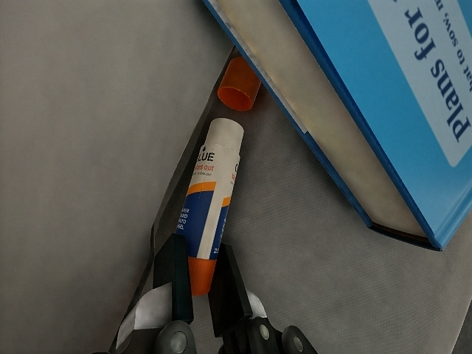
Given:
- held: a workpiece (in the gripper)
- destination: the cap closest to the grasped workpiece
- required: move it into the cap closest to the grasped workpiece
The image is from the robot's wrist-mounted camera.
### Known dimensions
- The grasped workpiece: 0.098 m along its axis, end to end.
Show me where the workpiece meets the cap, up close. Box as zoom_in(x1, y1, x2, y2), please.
zoom_in(120, 20, 340, 240)
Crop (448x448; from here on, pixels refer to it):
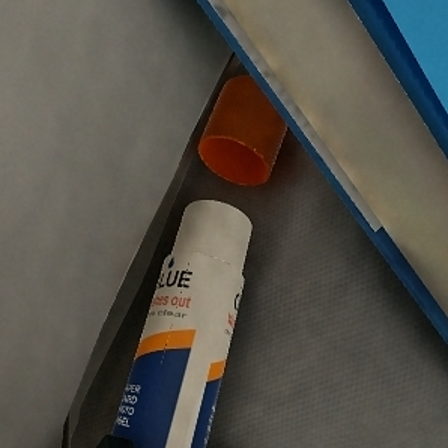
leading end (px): (218, 221)
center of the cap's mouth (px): (233, 162)
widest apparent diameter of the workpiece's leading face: 70 px
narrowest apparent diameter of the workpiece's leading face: 36 px
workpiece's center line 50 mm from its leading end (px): (179, 364)
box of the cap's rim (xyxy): [200, 137, 266, 184]
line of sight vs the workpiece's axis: 59 degrees
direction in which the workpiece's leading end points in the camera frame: [0.22, -0.93, 0.29]
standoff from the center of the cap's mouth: 22.5 mm
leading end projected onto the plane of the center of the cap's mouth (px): (240, 164)
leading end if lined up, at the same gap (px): (210, 219)
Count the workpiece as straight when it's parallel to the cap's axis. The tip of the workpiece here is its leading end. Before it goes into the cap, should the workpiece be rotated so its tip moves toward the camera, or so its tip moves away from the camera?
It should be rotated so its tip moves toward the camera.
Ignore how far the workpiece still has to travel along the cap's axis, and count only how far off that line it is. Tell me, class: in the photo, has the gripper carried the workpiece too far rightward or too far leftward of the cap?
It has carried it too far rightward.
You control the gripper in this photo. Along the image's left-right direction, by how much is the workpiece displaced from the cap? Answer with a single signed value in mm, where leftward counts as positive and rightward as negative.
-2.6 mm
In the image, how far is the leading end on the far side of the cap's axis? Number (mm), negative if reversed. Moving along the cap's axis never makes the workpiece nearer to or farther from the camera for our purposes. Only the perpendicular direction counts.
-0.9
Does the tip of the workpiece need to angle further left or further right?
Further right
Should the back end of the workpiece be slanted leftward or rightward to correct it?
It should be slanted leftward.
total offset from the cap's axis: 2.7 mm
